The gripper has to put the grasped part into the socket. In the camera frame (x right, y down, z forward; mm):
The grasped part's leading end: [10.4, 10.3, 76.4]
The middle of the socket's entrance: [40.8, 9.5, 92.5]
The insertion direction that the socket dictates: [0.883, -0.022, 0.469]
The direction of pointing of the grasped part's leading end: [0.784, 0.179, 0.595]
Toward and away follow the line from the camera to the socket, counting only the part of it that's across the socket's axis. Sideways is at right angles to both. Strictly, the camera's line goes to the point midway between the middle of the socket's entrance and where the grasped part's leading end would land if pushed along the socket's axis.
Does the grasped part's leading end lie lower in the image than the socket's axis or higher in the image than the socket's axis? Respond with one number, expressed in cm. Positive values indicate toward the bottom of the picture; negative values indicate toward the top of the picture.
0.0
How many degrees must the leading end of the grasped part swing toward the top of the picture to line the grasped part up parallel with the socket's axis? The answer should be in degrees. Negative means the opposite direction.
10
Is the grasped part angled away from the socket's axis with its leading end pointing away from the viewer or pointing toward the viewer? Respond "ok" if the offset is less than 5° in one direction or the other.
Away
